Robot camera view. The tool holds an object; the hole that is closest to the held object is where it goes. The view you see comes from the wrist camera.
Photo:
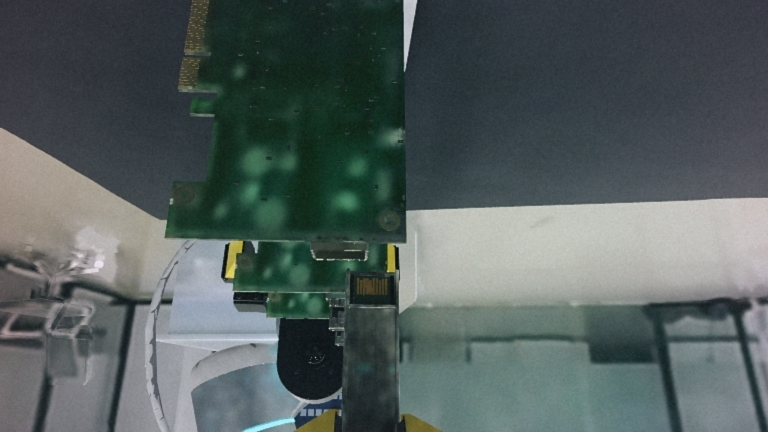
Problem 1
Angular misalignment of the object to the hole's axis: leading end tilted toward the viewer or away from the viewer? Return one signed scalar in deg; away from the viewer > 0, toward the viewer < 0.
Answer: 0
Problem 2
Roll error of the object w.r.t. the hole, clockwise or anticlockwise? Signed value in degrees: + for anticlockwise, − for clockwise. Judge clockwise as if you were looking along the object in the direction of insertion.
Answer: -2
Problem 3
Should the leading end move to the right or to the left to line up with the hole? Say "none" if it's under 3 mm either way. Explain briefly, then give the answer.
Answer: Leading end at (371,270), hole at (340,254)
Gap along the axis ≈ 5.1 mm
Pushed straight in, it lands at (372,251)
Its miss has a component of 32.0 px to the right
Scale that way ≈ 3.69 px/mm
Offset = 32.0 / 3.69 = 8.7 mm
Answer: Left
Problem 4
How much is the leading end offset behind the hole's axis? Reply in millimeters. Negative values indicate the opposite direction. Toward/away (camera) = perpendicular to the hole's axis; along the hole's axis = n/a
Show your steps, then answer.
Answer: Leading end at (371,270), hole at (340,254)
Gap along the axis ≈ 5.1 mm
Pushed straight in, it lands at (372,251)
Its miss has a component of 4.2 px toward the viewer
Scale that way ≈ 0.95 px/mm
Offset = 4.2 / 0.95 = 4.4 mm
Answer: -4.4
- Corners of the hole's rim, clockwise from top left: (312,249), (365,250), (365,259), (315,258)
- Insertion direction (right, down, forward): [0.00, -0.94, 0.33]
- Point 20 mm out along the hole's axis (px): (337,329)
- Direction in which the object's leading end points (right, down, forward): [0.00, -0.94, 0.34]
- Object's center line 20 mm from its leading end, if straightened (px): (370,348)
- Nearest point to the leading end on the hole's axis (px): (339,273)
